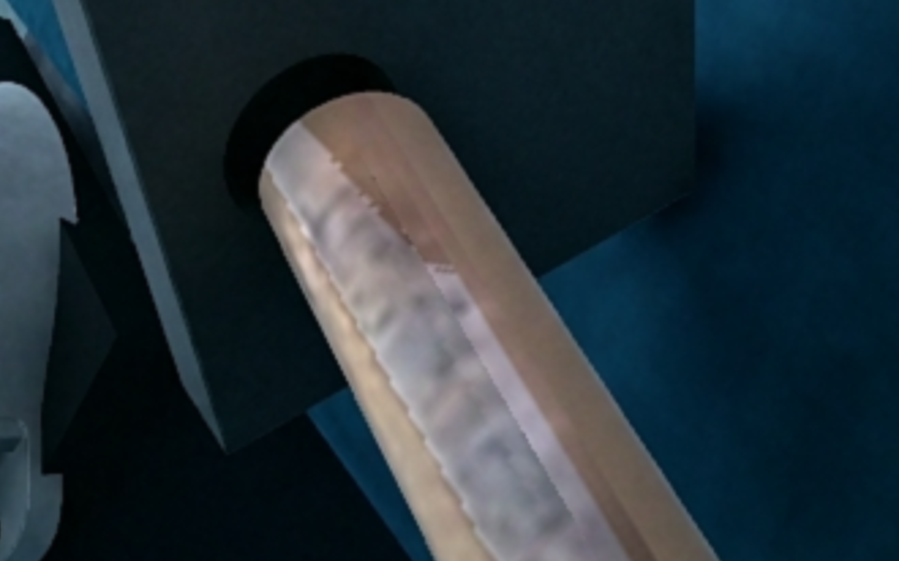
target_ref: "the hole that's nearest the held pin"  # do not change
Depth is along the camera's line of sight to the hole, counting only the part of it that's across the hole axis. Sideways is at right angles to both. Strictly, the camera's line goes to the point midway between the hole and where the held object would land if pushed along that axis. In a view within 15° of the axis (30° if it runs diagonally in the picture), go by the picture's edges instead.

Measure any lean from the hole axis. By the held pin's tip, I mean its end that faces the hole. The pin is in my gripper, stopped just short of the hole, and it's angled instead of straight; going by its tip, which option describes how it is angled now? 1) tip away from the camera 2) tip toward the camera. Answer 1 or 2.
2
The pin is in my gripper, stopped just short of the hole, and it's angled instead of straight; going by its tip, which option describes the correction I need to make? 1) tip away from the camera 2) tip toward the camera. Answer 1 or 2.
1
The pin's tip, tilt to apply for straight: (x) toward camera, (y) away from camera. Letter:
y
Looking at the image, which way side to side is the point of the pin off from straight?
Right
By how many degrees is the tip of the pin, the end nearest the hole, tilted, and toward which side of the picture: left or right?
10.9° to the right
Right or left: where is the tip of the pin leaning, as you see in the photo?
right
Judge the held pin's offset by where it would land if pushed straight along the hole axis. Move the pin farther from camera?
No
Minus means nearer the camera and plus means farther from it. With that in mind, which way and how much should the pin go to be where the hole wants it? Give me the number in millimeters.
-1.9 mm
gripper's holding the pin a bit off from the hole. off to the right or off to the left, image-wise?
to the right
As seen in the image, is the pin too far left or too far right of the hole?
Too far right
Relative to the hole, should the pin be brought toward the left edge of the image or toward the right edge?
It should be brought toward the left edge.
